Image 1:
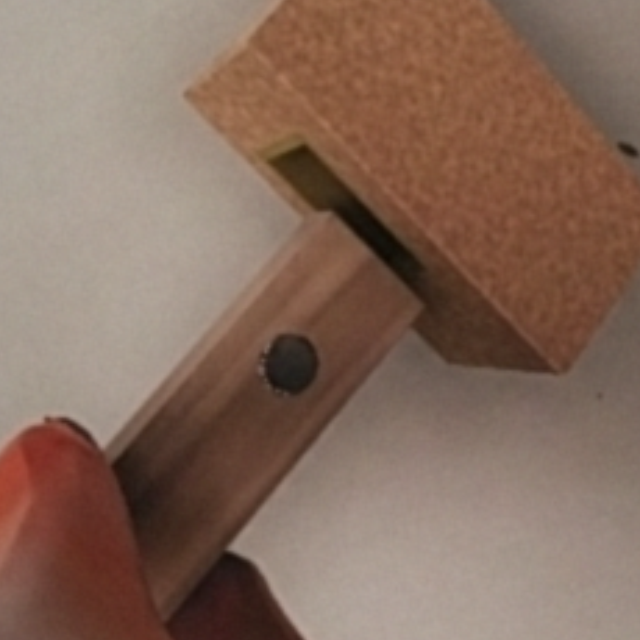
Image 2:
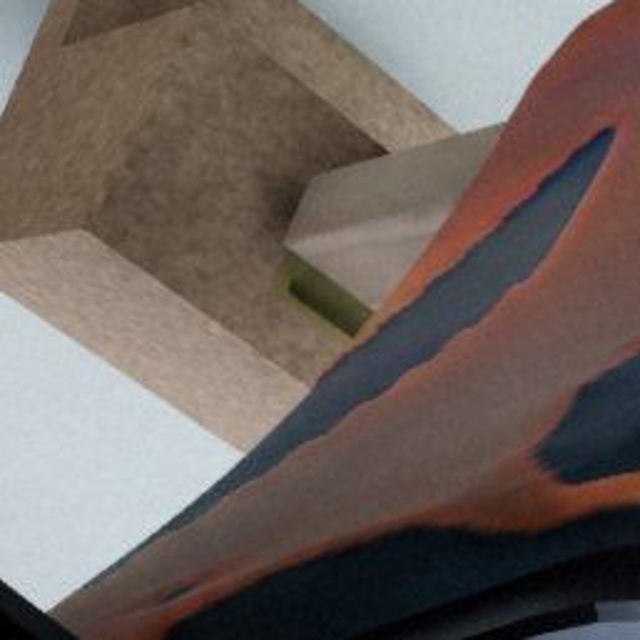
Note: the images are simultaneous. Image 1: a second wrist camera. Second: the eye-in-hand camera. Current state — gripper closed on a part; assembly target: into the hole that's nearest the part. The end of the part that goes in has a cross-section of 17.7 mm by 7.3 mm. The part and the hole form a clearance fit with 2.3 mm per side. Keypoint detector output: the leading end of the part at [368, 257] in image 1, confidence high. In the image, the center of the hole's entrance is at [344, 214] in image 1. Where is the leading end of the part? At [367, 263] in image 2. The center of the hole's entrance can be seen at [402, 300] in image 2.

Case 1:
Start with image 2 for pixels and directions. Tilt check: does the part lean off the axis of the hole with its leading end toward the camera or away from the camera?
toward
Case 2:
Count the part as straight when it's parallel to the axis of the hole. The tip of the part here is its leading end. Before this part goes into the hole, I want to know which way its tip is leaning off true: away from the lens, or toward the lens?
Toward the lens
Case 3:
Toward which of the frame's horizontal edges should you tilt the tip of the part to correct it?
Toward the top edge
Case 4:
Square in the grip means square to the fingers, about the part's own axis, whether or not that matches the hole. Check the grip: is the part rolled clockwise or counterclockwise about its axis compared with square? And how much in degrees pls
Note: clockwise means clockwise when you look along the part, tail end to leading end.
6° counterclockwise
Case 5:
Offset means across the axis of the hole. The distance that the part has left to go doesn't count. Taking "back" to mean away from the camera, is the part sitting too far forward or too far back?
too far forward
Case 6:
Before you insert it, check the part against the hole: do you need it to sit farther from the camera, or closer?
Farther
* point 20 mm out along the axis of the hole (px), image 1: [247, 333]
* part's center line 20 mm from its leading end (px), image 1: [267, 376]
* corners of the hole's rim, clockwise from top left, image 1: [265, 160], [305, 143], [428, 271], [379, 275]
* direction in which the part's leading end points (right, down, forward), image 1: [0.65, -0.74, 0.17]
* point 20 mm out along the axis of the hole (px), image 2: [546, 288]
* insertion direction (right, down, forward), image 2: [-0.59, 0.10, 0.80]
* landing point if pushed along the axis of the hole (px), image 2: [355, 264]
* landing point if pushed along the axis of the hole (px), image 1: [376, 247]
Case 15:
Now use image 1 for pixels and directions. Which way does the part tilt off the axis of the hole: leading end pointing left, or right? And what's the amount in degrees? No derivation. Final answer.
2° right
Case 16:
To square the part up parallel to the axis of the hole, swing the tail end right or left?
right
